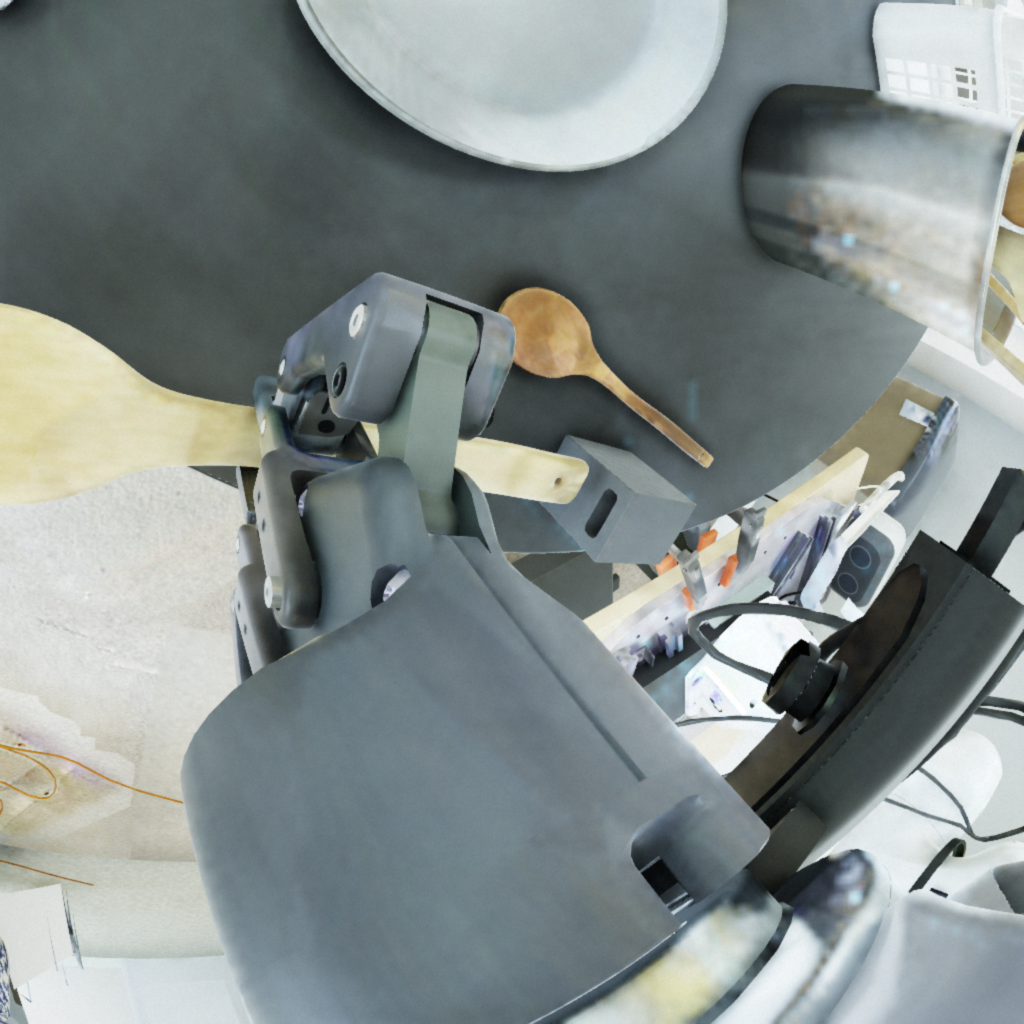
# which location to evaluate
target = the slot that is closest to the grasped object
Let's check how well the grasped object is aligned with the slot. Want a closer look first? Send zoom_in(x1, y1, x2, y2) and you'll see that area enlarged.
zoom_in(370, 350, 630, 610)
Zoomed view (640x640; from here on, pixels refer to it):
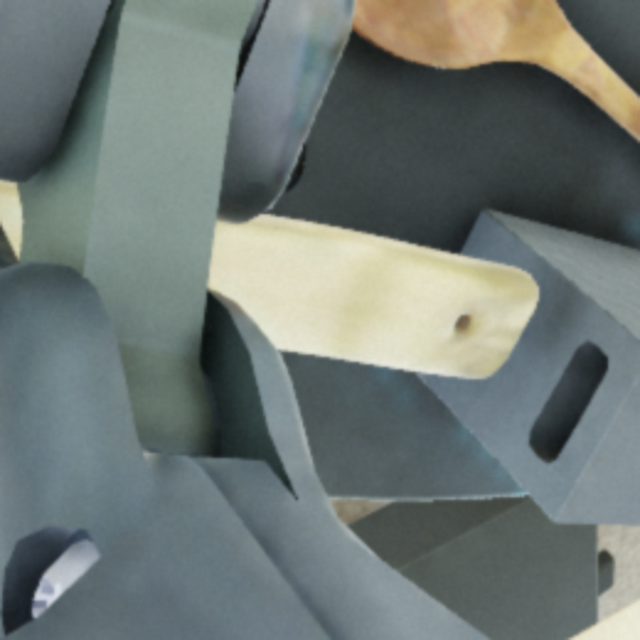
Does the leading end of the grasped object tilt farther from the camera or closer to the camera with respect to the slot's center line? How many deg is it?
5 degrees farther
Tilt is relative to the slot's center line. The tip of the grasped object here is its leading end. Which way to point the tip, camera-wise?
Toward the camera.
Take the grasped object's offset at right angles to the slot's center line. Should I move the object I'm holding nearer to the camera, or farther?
I should move it nearer.
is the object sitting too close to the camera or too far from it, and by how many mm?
too far from the camera, 4 mm
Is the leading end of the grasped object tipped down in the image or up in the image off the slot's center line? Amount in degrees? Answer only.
1 degree up
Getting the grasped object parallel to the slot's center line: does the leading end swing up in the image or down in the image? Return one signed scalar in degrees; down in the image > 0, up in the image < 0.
+1
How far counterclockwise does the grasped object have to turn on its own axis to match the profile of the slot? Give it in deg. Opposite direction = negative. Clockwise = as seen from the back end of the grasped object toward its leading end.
+1
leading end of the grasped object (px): x=514, y=327
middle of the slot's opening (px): x=567, y=402
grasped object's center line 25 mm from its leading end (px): x=431, y=314
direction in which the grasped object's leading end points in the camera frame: [0.73, 0.05, 0.68]
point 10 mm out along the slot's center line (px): x=535, y=398
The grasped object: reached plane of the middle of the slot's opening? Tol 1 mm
no
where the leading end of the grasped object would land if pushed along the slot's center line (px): x=564, y=336
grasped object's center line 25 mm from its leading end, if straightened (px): x=423, y=310
